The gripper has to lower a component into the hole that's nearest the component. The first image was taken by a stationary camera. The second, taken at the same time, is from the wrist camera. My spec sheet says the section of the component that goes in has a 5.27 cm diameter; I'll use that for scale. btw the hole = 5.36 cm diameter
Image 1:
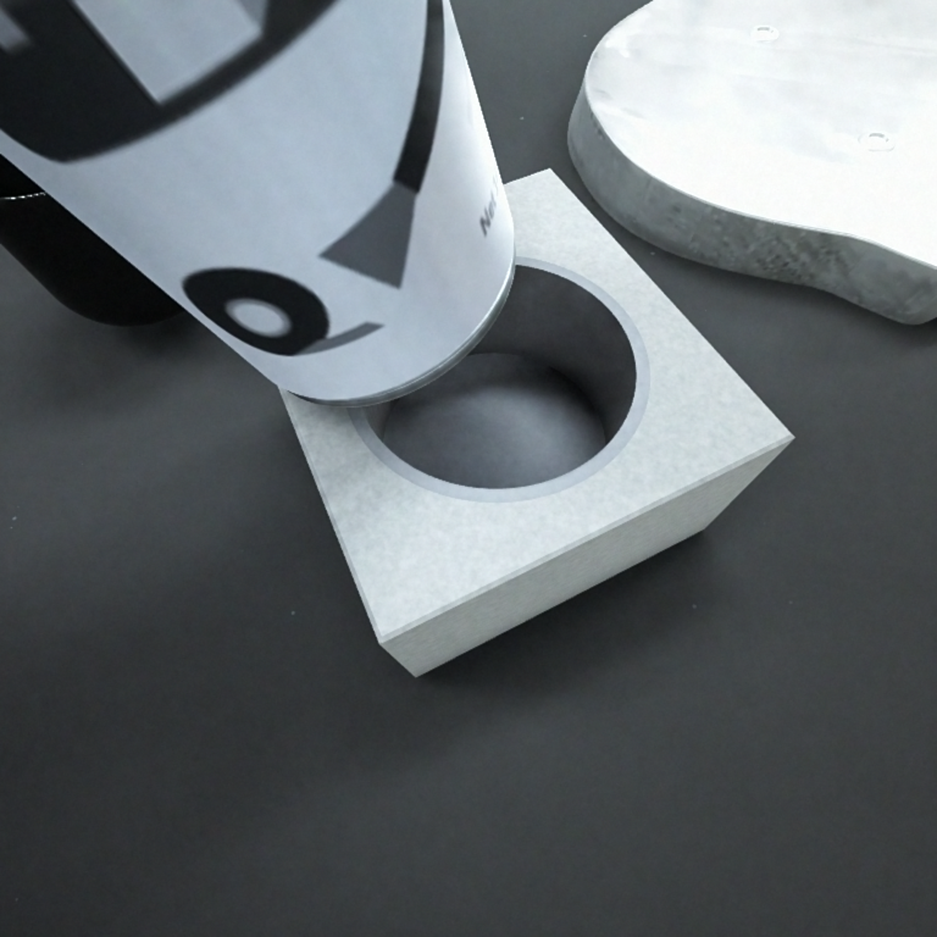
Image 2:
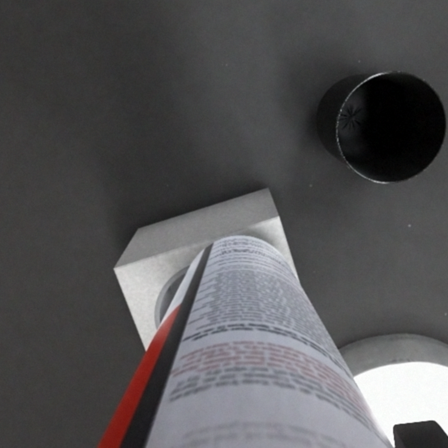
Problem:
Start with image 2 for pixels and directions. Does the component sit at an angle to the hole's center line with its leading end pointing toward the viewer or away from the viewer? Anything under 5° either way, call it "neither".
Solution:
Away
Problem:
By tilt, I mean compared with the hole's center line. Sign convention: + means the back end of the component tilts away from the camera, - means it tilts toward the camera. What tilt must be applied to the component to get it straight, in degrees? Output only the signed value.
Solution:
+16
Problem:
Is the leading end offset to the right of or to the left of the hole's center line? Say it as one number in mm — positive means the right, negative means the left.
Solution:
+12.9
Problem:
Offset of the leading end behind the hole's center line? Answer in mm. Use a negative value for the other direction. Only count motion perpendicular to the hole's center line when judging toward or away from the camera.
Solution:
-19.5
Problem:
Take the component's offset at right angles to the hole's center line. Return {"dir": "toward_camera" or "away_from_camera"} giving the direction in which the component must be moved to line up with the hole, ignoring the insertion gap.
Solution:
{"dir": "away_from_camera"}
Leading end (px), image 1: [380, 285]
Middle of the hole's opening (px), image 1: [494, 362]
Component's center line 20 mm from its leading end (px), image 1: [321, 196]
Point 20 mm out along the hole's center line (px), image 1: [495, 283]
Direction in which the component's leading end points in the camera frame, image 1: [0.30, 0.38, 0.88]
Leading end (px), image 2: [239, 291]
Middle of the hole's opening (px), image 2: [212, 315]
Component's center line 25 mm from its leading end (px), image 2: [240, 314]
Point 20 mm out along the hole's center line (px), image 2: [210, 346]
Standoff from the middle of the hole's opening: 10.5 mm
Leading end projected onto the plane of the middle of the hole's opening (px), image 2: [238, 278]
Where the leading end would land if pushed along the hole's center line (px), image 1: [389, 325]
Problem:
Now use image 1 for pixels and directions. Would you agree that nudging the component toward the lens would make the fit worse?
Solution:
No
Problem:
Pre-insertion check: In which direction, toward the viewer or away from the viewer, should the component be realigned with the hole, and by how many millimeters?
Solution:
Toward the viewer, 12.5 mm
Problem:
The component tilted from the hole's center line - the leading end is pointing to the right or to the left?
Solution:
Right
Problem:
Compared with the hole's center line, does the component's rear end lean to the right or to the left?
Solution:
Left
